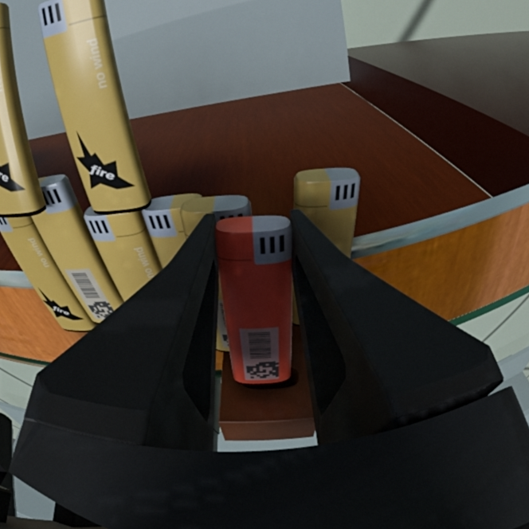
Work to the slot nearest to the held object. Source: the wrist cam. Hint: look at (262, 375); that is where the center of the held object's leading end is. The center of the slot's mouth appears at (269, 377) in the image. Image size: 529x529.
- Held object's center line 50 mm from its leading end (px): (257, 296)
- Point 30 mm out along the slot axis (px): (269, 342)
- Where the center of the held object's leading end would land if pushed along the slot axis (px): (262, 378)
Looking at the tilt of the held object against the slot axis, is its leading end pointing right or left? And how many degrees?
0 degrees
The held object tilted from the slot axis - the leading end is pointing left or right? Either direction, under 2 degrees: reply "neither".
neither
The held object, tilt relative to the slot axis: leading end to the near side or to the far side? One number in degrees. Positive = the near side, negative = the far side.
+6
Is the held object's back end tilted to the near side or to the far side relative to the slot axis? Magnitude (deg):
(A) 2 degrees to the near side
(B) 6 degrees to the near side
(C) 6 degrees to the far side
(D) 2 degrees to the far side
C
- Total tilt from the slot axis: 6 degrees
